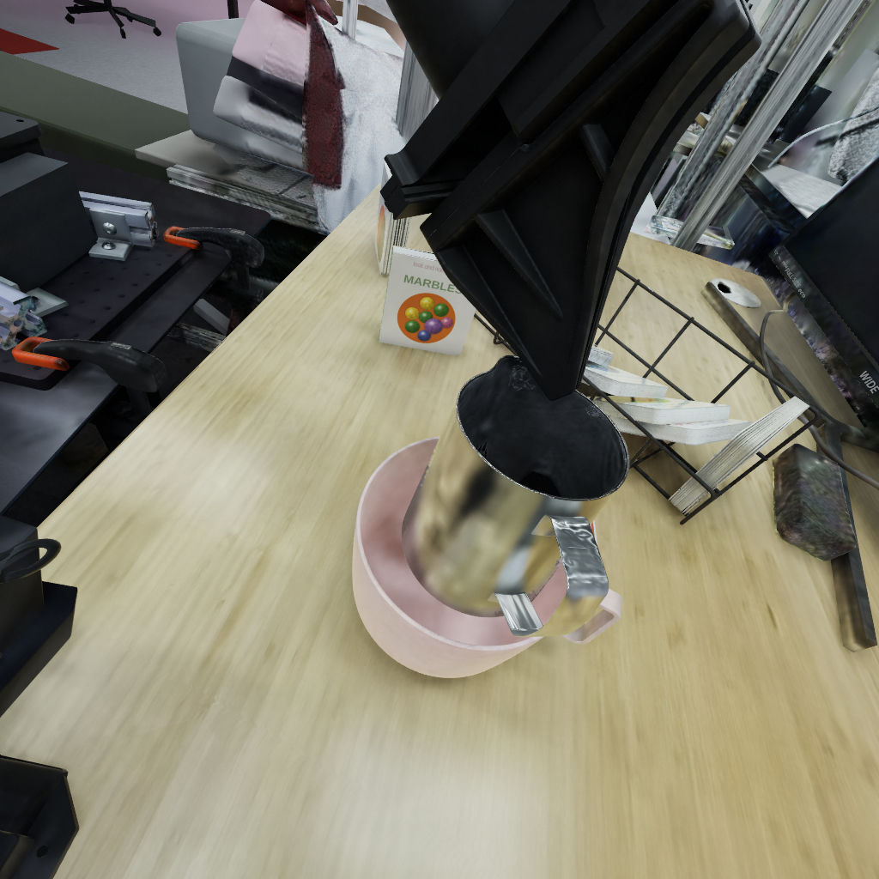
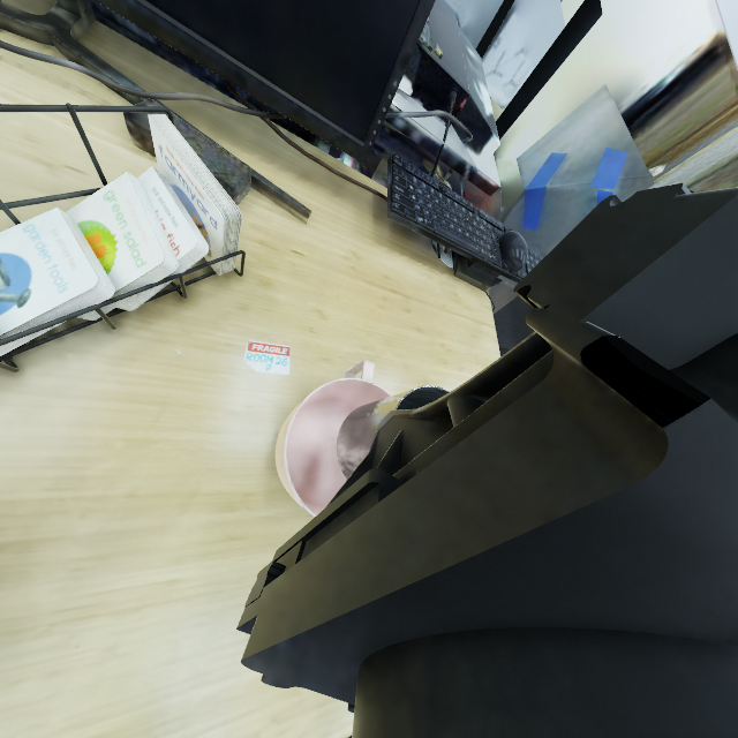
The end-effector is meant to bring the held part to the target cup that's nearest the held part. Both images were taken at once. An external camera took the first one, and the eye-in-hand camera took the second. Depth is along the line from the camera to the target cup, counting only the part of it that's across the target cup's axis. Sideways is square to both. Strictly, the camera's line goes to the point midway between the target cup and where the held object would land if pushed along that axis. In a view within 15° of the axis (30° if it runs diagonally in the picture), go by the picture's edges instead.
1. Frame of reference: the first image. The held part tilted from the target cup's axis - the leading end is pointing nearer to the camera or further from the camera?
Nearer
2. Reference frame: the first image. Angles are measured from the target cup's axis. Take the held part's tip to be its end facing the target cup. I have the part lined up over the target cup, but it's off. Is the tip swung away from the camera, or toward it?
Toward the camera.
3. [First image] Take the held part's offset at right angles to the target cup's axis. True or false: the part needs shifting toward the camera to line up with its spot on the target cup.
False
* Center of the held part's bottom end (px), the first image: (474, 543)
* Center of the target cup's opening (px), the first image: (475, 524)
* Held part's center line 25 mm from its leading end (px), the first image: (491, 515)
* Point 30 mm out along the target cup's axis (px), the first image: (492, 493)
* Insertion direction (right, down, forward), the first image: [-0.23, 0.64, 0.73]
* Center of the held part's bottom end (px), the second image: (376, 446)
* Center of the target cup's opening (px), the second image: (358, 446)
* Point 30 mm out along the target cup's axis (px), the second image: (375, 445)
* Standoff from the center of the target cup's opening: 5.5 mm
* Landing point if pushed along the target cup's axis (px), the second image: (373, 446)
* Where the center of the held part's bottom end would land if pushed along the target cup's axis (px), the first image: (471, 548)
